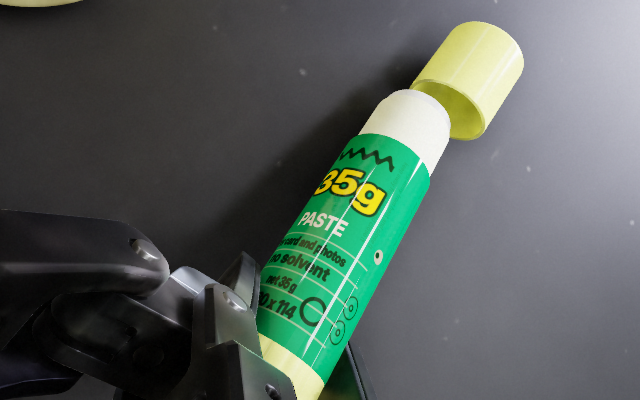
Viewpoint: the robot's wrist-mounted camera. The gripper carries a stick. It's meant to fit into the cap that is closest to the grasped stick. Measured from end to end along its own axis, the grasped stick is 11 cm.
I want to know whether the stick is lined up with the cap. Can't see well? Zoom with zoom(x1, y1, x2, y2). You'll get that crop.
zoom(170, 10, 560, 400)
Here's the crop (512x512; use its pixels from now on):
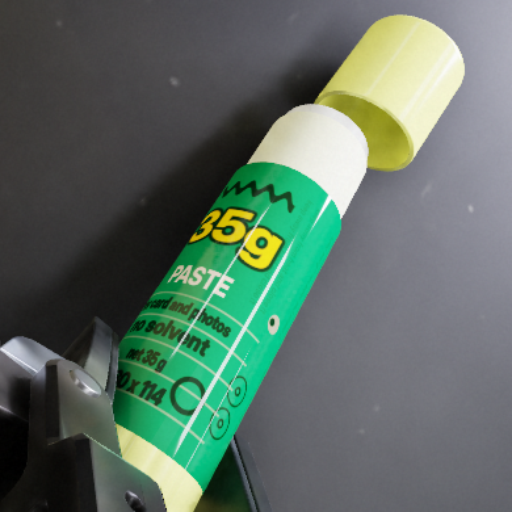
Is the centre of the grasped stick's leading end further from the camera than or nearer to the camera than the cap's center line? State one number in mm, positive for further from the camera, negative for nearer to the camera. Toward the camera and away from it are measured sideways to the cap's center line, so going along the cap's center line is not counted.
-1
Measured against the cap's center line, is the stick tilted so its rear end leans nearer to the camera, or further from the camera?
nearer
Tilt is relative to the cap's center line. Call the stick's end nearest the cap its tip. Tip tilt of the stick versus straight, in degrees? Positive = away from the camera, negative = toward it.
+12°
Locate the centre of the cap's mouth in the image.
[361, 133]
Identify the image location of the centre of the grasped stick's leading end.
[323, 140]
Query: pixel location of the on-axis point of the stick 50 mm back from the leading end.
[238, 283]
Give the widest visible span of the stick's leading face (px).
94 px
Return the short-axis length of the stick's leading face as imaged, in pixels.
65 px
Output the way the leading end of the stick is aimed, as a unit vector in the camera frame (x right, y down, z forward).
[0.48, -0.73, 0.48]
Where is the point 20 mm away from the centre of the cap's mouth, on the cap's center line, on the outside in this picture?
[322, 188]
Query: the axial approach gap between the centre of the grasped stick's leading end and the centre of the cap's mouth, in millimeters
9 mm
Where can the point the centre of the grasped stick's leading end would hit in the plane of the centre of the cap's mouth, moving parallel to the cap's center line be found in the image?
[340, 117]
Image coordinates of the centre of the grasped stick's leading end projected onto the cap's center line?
[344, 156]
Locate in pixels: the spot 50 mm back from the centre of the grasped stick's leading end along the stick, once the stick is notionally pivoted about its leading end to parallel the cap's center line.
[217, 289]
